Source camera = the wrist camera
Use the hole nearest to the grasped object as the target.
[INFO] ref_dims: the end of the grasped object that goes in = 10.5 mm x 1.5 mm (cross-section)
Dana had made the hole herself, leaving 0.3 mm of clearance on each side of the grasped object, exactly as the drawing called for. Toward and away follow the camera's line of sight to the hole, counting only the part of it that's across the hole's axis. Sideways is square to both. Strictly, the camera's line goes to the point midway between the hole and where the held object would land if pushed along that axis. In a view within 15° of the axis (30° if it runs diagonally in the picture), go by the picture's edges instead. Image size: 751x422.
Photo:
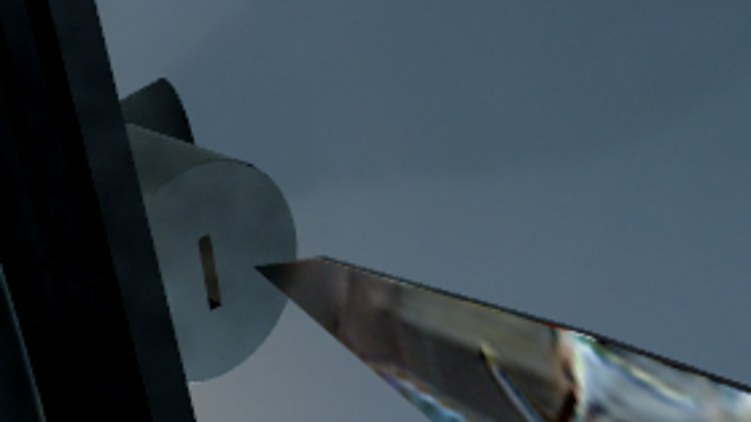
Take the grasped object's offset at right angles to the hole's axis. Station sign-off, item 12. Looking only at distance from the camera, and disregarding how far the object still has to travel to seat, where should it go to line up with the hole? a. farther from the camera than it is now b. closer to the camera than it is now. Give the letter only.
b
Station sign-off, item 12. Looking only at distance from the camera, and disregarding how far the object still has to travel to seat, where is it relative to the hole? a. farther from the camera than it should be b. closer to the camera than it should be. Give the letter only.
a
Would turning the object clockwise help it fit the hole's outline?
No.
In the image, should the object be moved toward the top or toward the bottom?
Bottom
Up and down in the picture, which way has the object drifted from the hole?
Up
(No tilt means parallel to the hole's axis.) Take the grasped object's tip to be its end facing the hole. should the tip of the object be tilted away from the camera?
no
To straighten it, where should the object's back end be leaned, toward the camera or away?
It should be leaned away from the camera.
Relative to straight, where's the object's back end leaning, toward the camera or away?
It's leaning toward the camera.
